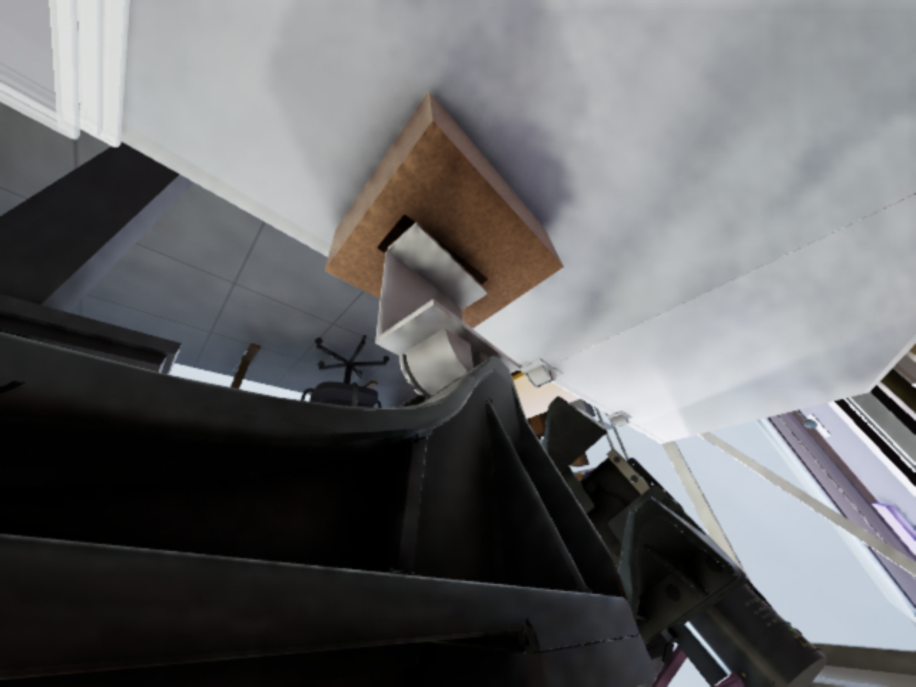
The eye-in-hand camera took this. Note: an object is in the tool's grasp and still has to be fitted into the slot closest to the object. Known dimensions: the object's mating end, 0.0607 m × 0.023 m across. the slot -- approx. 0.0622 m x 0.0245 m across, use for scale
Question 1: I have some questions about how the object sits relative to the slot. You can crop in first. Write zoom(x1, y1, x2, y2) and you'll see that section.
zoom(320, 170, 580, 430)
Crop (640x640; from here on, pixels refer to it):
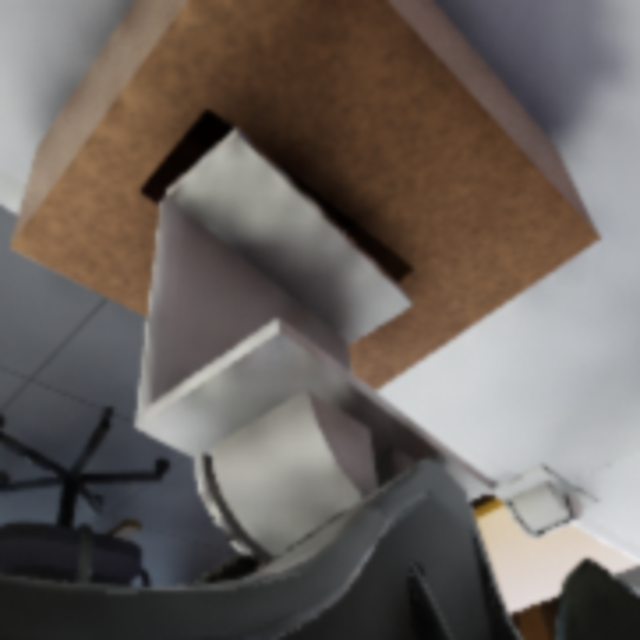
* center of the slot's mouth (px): [287, 233]
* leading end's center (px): [298, 250]
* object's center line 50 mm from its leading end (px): [312, 427]
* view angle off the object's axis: 39.1°
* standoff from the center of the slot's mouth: 0.0037 m
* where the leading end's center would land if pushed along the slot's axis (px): [297, 240]
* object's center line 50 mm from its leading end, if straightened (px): [315, 429]
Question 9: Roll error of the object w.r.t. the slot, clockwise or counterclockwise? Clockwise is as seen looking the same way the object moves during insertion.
clockwise
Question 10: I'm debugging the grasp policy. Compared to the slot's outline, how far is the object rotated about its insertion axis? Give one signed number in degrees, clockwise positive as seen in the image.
6.5°
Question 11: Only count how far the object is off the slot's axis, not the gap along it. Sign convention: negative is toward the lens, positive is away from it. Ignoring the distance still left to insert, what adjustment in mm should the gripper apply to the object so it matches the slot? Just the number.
-2.1
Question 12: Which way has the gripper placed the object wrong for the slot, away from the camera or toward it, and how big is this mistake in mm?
Away from the camera, 2.1 mm.
